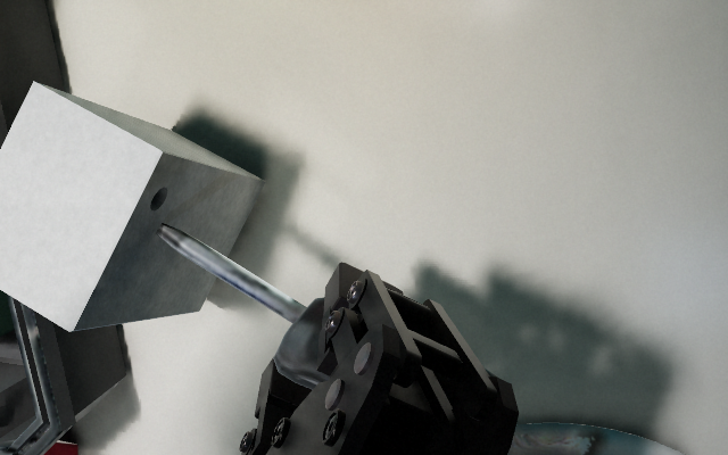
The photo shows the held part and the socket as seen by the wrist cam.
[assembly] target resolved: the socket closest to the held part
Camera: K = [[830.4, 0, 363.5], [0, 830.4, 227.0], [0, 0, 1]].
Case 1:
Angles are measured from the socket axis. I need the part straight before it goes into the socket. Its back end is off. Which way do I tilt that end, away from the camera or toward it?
Toward the camera.
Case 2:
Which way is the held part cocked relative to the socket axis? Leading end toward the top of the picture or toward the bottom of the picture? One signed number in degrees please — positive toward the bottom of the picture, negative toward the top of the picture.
-4
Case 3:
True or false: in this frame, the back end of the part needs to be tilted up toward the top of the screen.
True
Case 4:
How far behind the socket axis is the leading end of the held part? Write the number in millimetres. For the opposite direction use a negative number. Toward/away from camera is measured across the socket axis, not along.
+6
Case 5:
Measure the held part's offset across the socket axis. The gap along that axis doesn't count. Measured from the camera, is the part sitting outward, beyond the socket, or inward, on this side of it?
Outward
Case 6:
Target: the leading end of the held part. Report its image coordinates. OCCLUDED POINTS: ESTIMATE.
(159, 228)
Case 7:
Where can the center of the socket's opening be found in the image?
(159, 199)
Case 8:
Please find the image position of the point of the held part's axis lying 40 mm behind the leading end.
(297, 319)
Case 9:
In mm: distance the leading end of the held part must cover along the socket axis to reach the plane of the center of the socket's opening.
1 mm
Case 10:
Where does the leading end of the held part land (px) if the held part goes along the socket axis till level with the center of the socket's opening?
(155, 226)
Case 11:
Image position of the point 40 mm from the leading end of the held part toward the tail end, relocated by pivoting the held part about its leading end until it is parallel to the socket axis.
(300, 308)
